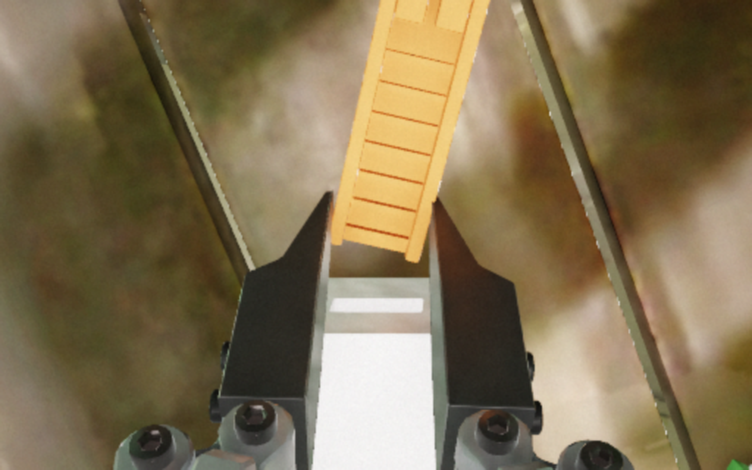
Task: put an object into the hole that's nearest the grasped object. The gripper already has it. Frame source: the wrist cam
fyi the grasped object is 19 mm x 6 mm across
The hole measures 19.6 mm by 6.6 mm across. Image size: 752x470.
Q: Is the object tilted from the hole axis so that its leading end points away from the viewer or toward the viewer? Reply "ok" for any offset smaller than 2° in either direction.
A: away
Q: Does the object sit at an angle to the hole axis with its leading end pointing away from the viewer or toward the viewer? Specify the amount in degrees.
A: away, 4°
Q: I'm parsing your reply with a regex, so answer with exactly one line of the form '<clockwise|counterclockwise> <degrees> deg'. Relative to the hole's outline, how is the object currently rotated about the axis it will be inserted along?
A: counterclockwise 4 deg
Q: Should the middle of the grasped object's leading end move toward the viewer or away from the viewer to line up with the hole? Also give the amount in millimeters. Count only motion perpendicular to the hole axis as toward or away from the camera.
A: away, 2.1 mm
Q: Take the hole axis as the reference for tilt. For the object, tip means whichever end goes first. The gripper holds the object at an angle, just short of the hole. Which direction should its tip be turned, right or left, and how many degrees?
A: Right, 15 degrees
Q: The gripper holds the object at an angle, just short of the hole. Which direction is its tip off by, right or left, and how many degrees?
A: Left, 15 degrees
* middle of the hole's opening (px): [376, 305]
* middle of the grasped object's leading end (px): [373, 248]
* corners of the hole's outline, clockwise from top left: [333, 298], [423, 298], [422, 312], [328, 311]
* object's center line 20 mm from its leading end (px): [395, 157]
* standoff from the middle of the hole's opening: 13.9 mm
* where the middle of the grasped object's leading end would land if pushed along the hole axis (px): [376, 309]
